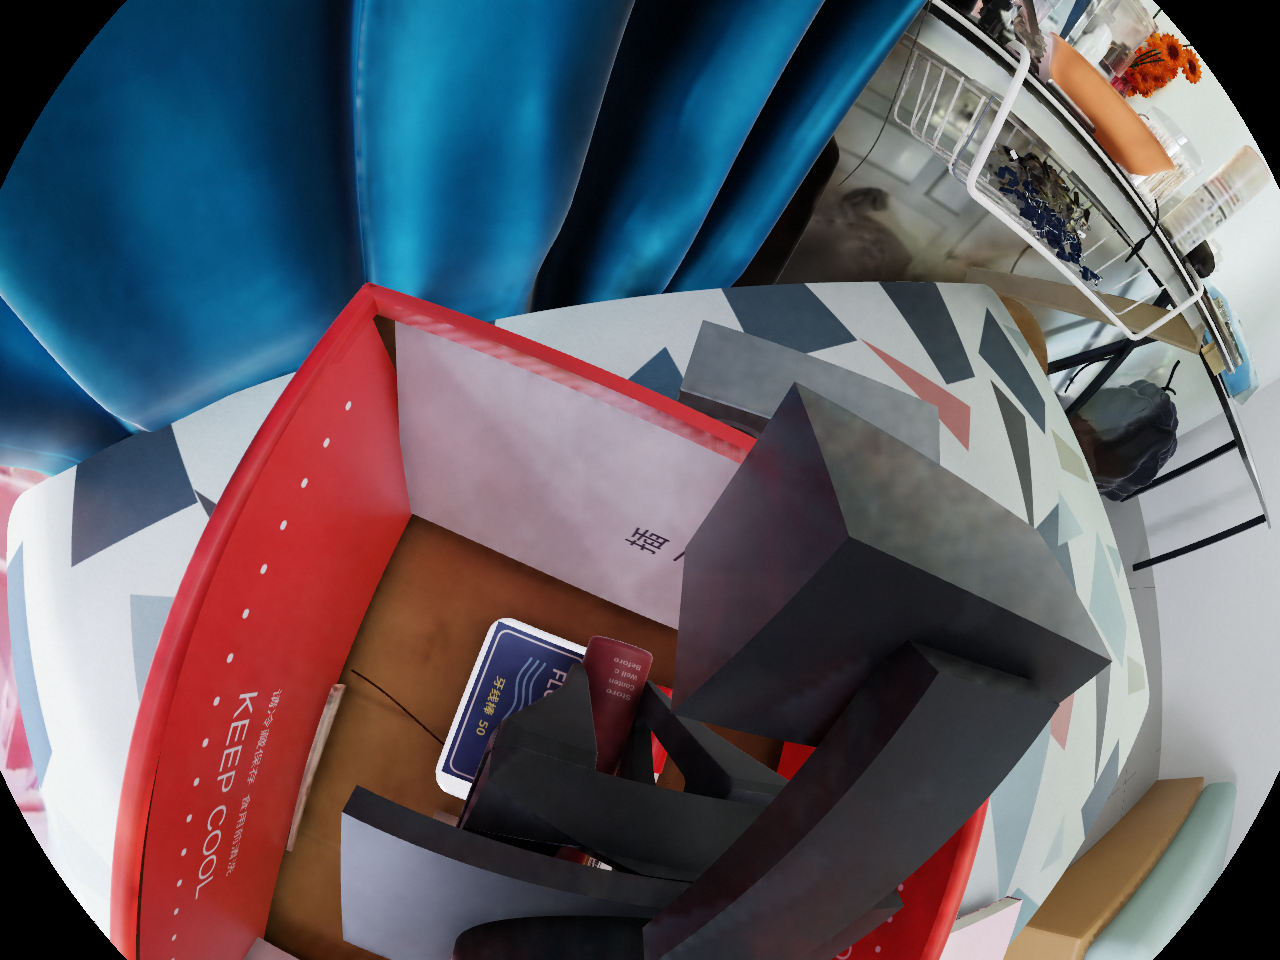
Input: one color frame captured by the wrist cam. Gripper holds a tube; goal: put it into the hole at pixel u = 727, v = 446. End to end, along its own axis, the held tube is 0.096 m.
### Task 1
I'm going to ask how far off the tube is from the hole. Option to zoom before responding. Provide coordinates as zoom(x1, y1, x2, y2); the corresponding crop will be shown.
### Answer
zoom(510, 350, 940, 780)
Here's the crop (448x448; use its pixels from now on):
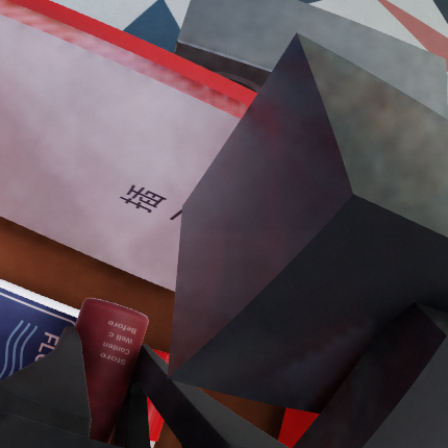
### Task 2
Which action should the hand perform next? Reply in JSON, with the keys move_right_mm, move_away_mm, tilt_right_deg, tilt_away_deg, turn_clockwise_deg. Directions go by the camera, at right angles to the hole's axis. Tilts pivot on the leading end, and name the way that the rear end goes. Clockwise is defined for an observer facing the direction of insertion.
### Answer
{"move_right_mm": 15.3, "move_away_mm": -18.3, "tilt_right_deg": 0, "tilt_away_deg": -1, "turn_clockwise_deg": 0}
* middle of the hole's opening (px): [226, 100]
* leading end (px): [117, 306]
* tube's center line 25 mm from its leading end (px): [94, 377]
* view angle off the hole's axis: 58.3°
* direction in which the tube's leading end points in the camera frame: [0.30, -0.86, 0.41]
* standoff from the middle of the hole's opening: 76 mm
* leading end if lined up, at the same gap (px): [166, 315]
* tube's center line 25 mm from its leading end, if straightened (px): [93, 377]
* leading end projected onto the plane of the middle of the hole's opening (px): [179, 112]
